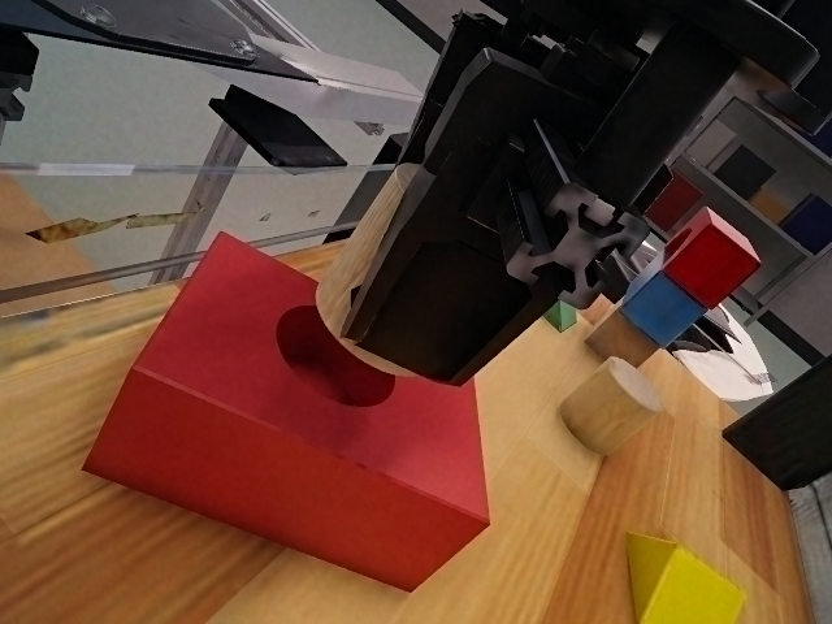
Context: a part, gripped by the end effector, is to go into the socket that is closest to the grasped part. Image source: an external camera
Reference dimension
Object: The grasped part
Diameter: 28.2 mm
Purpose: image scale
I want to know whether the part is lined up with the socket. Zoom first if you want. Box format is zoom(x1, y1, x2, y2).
zoom(170, 210, 530, 570)
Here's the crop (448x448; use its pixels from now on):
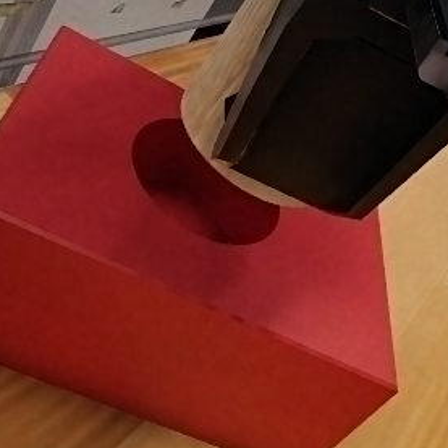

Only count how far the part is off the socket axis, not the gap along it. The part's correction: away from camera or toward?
Away from the camera.

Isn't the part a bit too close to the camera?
Yes
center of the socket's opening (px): [209, 178]
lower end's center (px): [256, 141]
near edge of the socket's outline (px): [175, 221]
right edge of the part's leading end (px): [325, 193]
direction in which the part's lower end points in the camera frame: [-0.55, 0.69, 0.46]
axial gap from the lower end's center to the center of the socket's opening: 18.0 mm
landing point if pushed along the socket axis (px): [203, 212]
